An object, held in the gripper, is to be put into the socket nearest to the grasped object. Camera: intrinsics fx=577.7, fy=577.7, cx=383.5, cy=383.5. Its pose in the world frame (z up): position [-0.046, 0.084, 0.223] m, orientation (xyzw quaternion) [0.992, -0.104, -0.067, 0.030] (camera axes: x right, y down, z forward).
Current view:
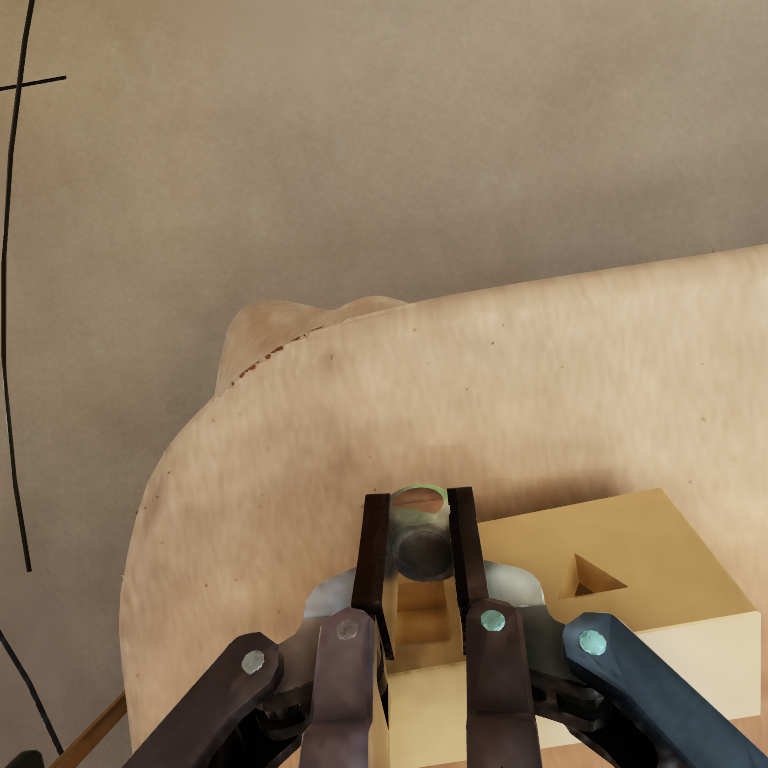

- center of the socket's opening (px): (408, 611)
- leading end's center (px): (430, 559)
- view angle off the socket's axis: 47 degrees
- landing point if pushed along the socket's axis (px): (440, 599)
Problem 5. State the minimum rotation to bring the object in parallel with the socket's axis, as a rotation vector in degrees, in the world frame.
[1, 0, 1]
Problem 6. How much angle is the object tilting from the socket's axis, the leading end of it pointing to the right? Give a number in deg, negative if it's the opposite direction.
-1
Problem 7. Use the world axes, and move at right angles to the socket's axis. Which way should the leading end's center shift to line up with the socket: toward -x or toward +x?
-x
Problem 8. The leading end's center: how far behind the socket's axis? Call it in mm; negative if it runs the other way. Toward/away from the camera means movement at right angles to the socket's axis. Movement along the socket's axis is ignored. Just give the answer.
+1
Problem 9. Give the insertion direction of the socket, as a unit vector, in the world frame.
[0.00, -0.94, -0.34]
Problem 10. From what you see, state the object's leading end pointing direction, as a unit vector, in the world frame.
[-0.02, -0.95, -0.32]
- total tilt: 2 degrees
